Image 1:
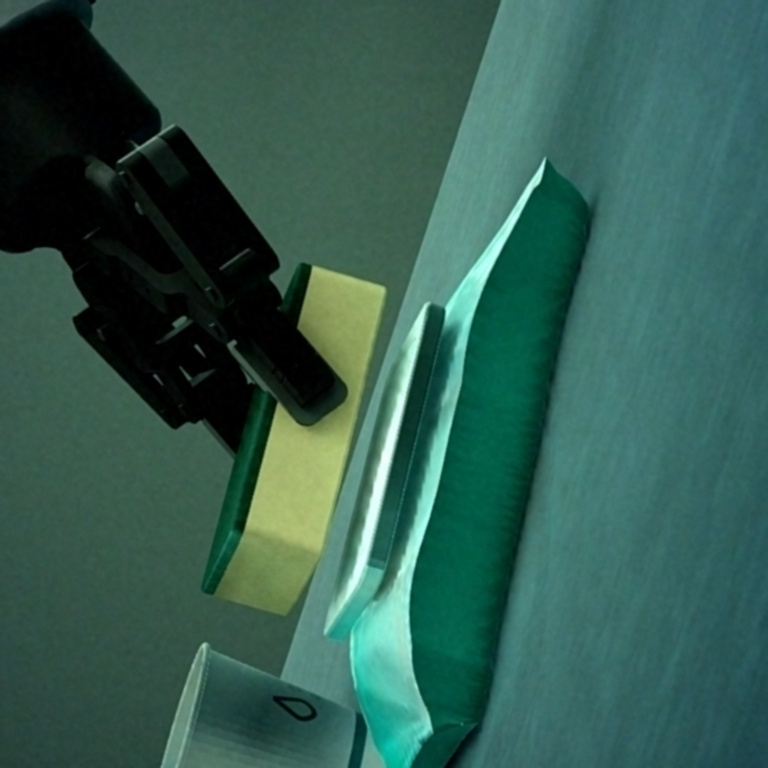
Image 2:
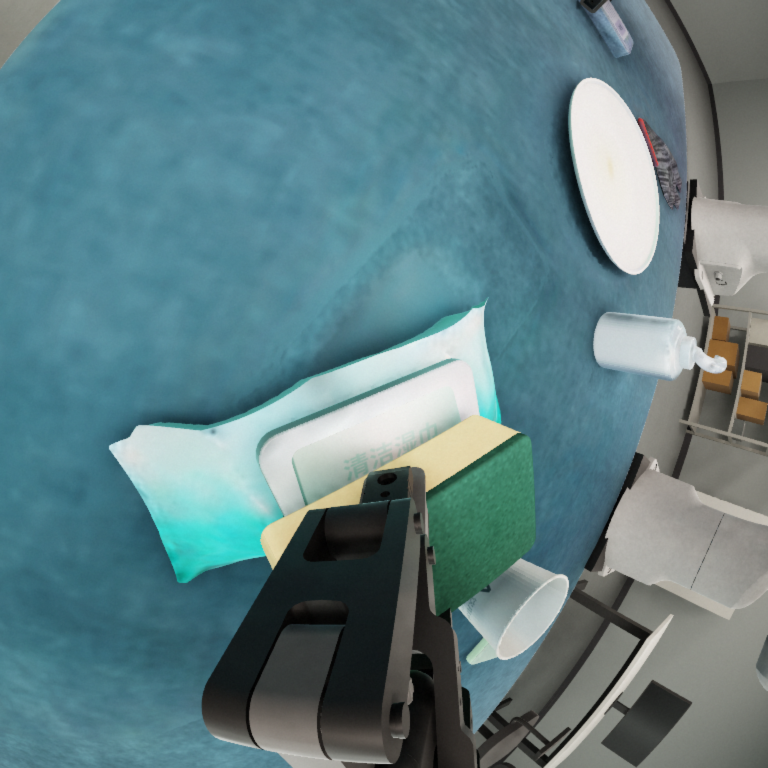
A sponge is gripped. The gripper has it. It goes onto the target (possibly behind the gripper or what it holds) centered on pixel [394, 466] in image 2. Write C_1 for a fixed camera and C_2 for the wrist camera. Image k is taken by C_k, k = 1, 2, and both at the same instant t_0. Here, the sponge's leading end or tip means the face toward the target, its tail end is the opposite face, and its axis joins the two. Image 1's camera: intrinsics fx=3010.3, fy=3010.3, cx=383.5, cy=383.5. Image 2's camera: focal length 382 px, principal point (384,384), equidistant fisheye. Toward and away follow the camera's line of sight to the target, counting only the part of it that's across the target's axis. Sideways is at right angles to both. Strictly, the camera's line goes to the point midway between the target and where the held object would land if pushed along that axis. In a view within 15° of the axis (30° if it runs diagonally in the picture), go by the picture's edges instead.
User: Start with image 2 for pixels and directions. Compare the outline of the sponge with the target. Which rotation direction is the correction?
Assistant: Clockwise
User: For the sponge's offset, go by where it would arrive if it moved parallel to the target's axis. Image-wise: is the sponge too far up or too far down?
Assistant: Too far down
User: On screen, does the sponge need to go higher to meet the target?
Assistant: Yes
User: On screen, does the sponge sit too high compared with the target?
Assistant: No
